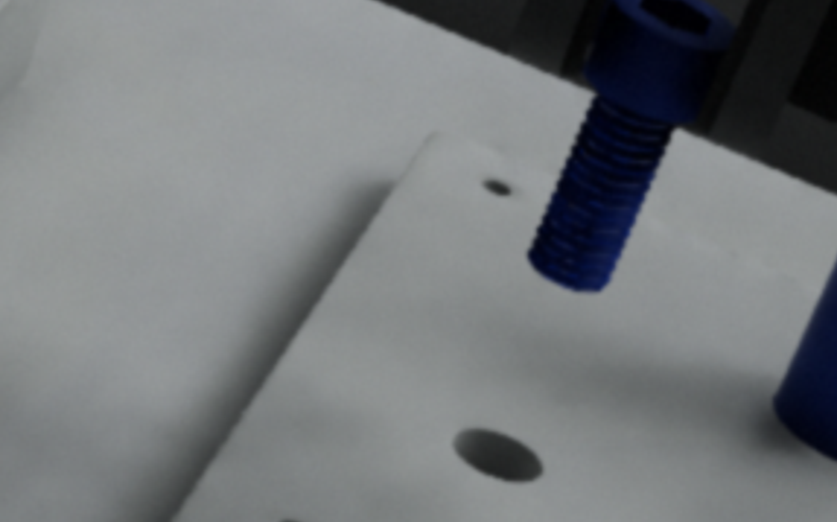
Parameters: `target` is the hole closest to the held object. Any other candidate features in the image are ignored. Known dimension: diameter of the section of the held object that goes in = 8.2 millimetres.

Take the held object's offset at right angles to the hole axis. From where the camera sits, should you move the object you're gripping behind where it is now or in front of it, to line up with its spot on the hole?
In front
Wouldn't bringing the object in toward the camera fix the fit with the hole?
Yes
